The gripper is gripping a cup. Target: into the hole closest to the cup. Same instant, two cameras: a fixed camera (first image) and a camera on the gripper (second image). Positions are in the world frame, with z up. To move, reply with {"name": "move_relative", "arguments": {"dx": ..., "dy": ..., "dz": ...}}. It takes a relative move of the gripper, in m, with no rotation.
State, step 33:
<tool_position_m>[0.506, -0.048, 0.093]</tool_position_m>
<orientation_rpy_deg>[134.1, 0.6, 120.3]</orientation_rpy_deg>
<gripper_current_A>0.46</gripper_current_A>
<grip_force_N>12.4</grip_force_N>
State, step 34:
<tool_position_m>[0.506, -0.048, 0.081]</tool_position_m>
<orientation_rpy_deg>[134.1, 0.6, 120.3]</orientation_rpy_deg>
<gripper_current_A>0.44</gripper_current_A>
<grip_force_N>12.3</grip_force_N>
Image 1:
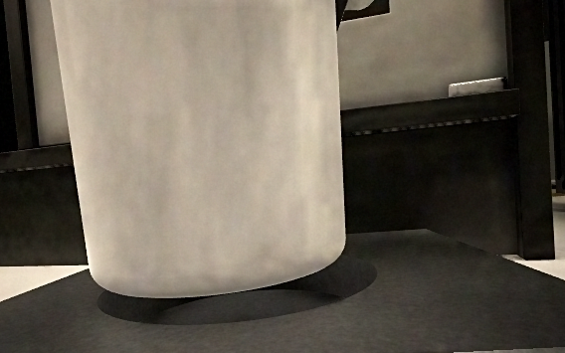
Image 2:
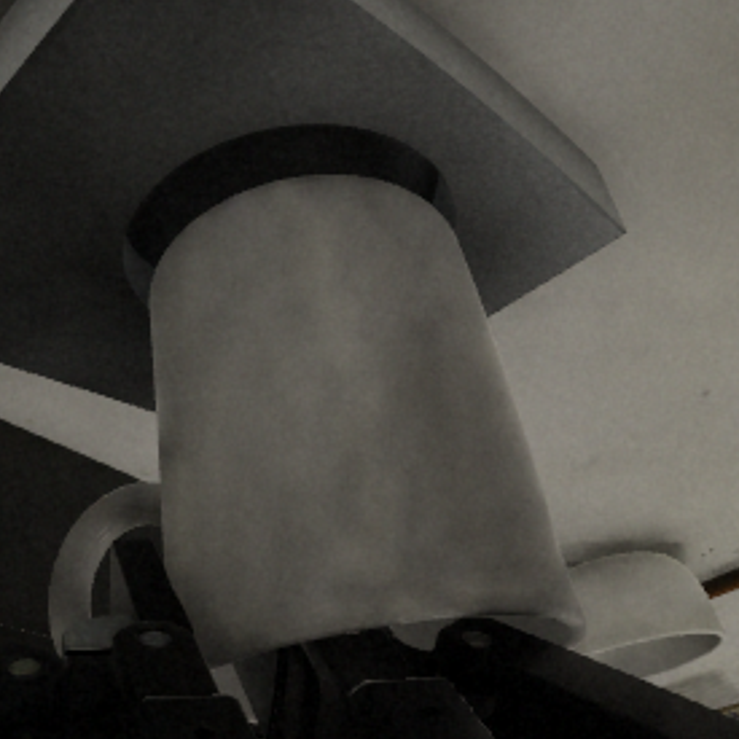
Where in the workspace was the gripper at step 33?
[0.506, -0.048, 0.093]

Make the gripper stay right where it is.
{"name": "move_relative", "arguments": {"dx": 0.000, "dy": 0.000, "dz": 0.000}}

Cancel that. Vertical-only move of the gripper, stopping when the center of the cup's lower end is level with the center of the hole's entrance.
{"name": "move_relative", "arguments": {"dx": 0.000, "dy": 0.000, "dz": -0.002}}
